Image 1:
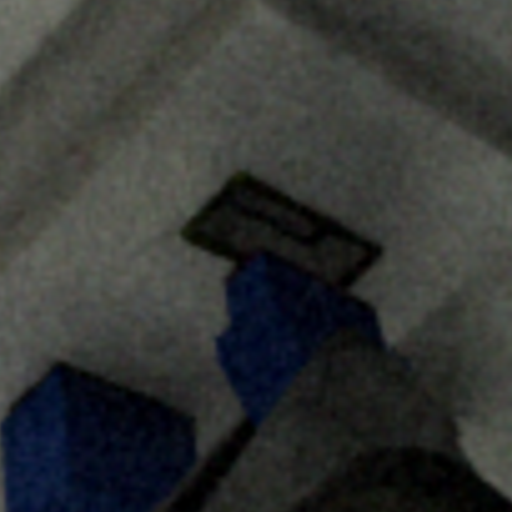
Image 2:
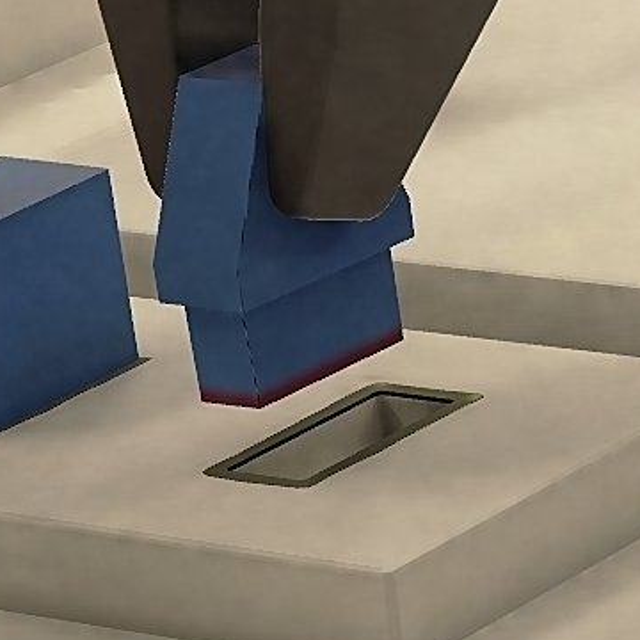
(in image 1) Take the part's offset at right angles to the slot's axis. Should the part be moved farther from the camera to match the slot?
No

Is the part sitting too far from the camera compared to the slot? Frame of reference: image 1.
Yes
